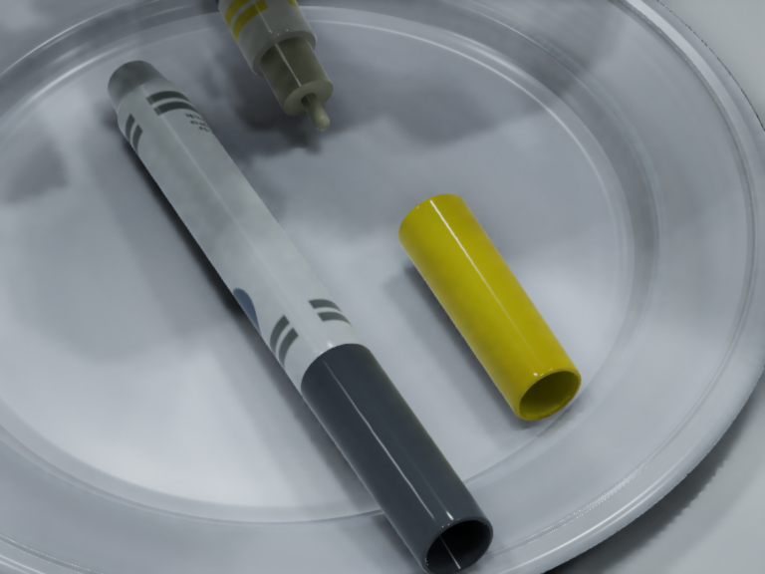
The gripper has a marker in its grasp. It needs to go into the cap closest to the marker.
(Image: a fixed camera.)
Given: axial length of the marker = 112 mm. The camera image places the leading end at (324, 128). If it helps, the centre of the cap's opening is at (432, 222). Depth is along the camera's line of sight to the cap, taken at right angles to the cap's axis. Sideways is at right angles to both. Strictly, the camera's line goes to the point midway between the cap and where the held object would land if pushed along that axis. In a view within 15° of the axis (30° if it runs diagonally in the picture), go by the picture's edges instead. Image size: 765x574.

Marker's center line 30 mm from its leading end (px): (261, 14)
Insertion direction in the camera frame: [0.45, 0.69, -0.57]
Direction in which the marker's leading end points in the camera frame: [0.43, 0.79, -0.45]
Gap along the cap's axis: 35 mm
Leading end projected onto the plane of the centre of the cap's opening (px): (406, 252)
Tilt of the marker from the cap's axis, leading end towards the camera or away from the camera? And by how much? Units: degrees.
Away, 8°
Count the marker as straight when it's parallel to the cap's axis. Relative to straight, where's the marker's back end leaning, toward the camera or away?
It's leaning toward the camera.
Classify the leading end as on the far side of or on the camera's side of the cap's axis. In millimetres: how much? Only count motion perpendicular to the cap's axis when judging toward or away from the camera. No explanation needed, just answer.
Far side, 4 mm
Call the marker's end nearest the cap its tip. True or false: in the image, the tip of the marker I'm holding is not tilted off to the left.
False
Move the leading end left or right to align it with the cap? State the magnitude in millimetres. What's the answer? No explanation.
Right, 7 mm
